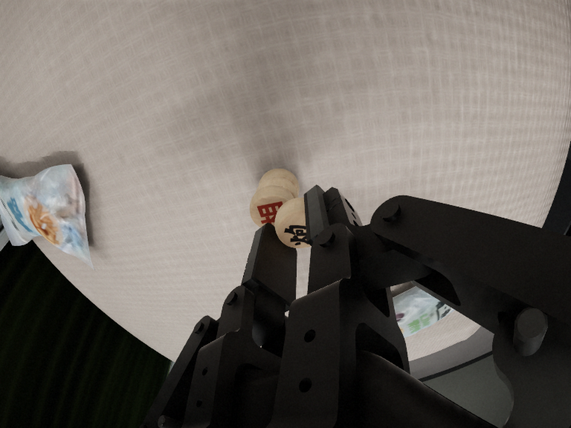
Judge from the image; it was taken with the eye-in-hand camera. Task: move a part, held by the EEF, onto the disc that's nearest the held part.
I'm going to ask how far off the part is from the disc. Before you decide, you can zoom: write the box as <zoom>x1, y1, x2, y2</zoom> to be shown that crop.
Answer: <zoom>230, 140, 390, 300</zoom>
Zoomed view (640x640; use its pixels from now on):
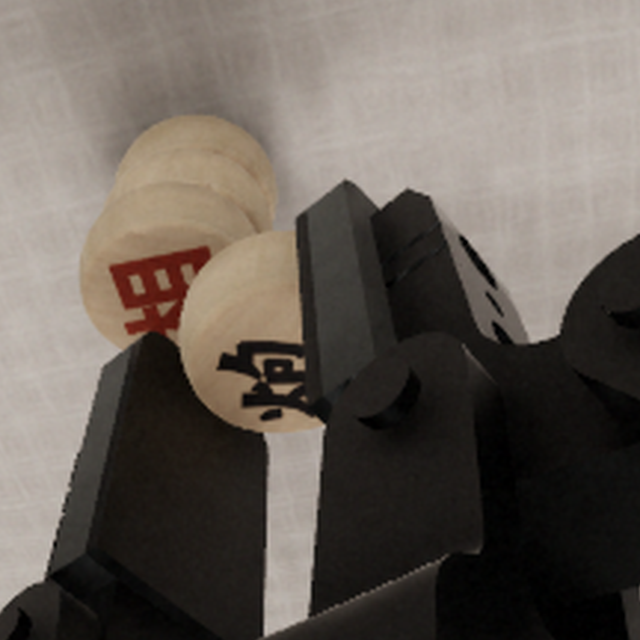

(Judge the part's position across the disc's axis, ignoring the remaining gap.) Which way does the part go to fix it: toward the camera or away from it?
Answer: Away from the camera, 3.9 mm.

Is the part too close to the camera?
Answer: Yes.

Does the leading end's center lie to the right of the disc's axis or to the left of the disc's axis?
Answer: Right

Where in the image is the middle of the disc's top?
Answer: (170, 299)

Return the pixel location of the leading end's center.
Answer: (280, 306)

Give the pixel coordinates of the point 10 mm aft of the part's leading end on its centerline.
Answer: (290, 361)

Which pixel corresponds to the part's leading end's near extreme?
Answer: (284, 224)

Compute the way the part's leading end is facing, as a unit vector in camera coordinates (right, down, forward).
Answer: [-0.07, -0.61, 0.79]

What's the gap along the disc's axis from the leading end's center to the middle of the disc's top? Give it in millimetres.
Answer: 6.3 mm

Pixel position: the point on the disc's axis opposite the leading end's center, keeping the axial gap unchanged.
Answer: (168, 331)

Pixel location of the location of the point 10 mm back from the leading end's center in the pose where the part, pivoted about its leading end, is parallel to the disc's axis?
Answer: (284, 361)

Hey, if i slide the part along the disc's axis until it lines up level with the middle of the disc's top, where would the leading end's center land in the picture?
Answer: (278, 274)
